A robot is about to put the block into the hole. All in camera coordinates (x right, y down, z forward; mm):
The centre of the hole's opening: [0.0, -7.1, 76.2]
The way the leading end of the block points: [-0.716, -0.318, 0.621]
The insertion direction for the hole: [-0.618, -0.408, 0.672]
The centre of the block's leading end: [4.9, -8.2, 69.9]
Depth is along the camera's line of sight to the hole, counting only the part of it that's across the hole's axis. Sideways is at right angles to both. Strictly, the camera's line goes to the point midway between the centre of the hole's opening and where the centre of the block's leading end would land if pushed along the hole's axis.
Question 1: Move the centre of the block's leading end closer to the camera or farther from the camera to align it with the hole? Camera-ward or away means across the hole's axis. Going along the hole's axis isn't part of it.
farther
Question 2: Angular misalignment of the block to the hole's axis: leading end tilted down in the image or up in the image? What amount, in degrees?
down, 7 deg
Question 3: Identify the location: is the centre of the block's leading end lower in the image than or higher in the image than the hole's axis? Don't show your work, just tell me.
higher
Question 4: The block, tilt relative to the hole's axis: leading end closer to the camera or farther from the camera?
closer
